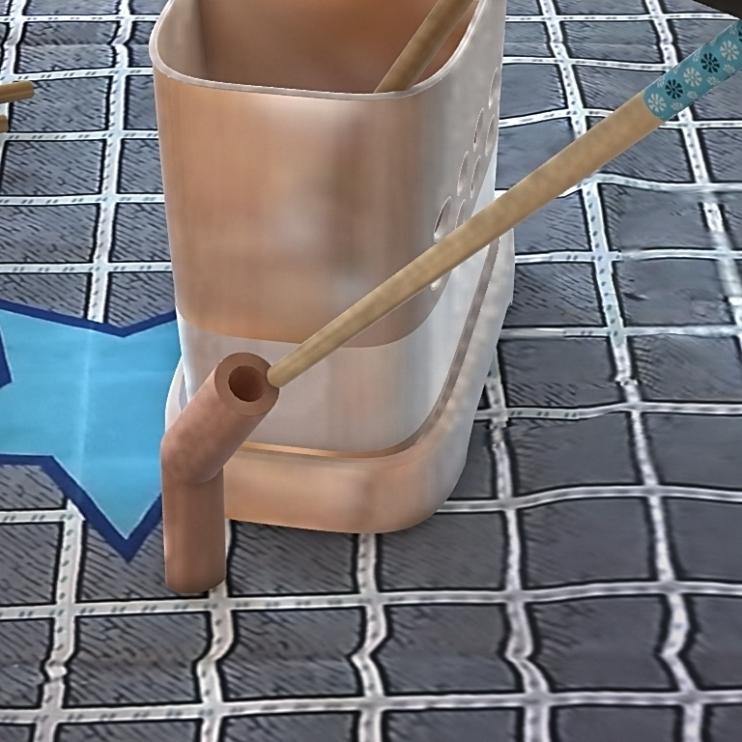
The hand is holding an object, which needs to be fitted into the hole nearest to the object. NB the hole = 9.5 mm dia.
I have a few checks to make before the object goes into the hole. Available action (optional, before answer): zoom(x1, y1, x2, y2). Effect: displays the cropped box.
zoom(160, 300, 330, 470)
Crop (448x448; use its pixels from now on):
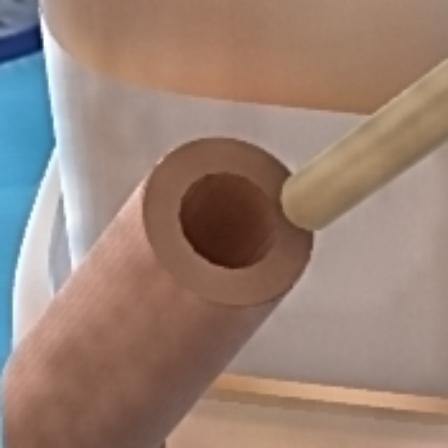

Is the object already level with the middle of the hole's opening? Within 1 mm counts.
yes

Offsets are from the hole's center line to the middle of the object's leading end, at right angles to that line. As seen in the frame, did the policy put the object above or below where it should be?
Above

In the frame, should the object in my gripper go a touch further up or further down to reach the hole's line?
down
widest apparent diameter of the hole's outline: 104 px
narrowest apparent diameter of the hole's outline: 90 px
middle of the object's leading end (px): (303, 205)
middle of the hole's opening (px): (228, 220)
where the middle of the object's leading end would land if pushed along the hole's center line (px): (300, 209)

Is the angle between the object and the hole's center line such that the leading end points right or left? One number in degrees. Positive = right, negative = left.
-11

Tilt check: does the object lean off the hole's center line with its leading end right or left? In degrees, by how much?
left, 11°
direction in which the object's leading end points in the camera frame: [-0.51, 0.35, 0.79]
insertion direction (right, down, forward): [-0.35, 0.38, 0.86]
